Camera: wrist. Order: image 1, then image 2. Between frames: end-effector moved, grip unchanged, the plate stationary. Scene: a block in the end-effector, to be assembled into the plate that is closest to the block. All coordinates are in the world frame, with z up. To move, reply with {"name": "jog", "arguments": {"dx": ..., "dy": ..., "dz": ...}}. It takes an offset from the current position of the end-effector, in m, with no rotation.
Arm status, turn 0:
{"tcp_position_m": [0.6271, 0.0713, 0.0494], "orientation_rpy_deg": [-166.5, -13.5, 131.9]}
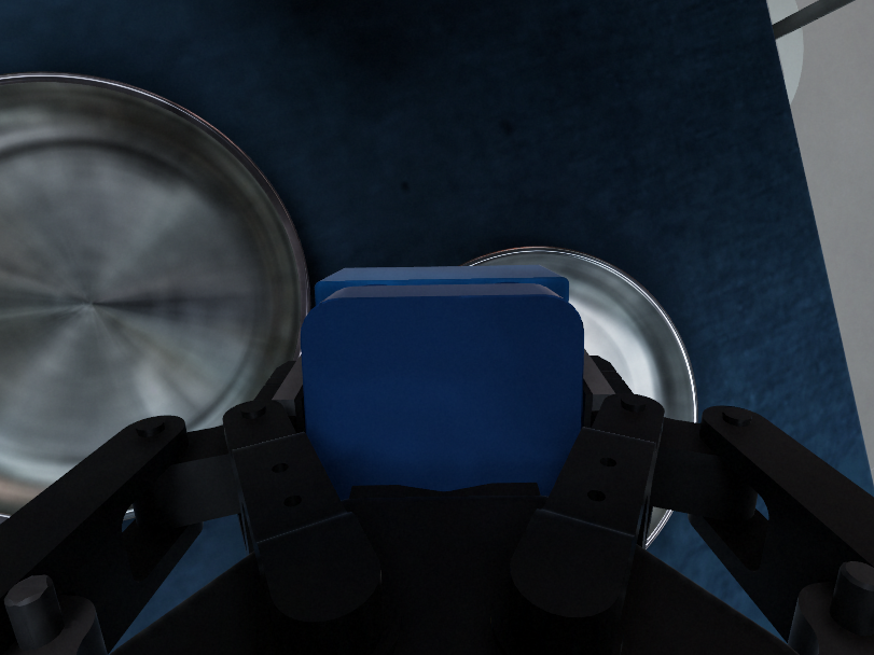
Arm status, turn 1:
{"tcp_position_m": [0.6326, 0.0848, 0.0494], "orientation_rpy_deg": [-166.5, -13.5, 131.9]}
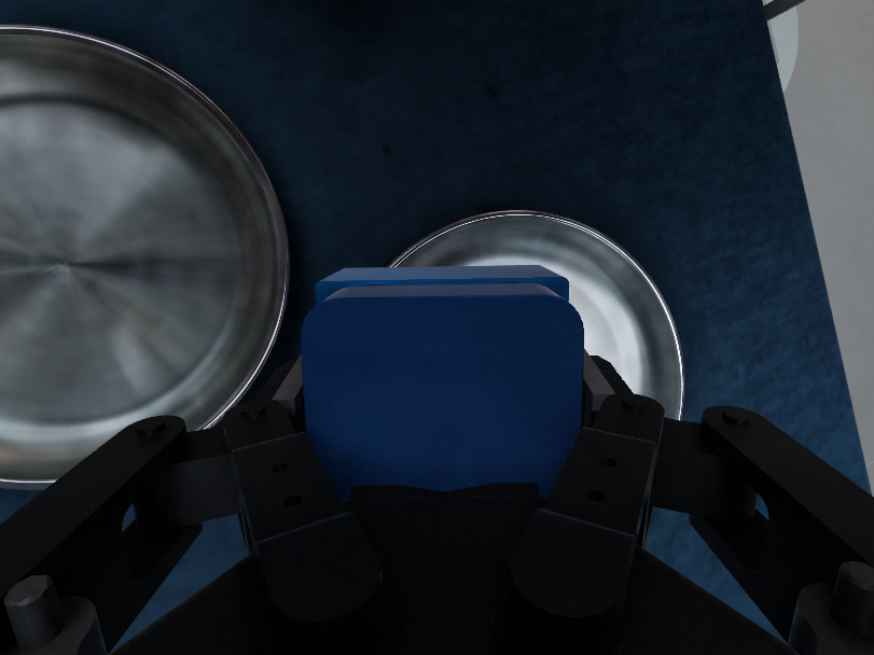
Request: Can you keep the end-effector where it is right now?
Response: {"name": "jog", "arguments": {"dx": 0.0000, "dy": 0.0000, "dz": 0.0000}}
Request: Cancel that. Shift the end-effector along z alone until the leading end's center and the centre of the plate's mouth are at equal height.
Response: {"name": "jog", "arguments": {"dx": 0.0000, "dy": 0.0000, "dz": -0.0191}}
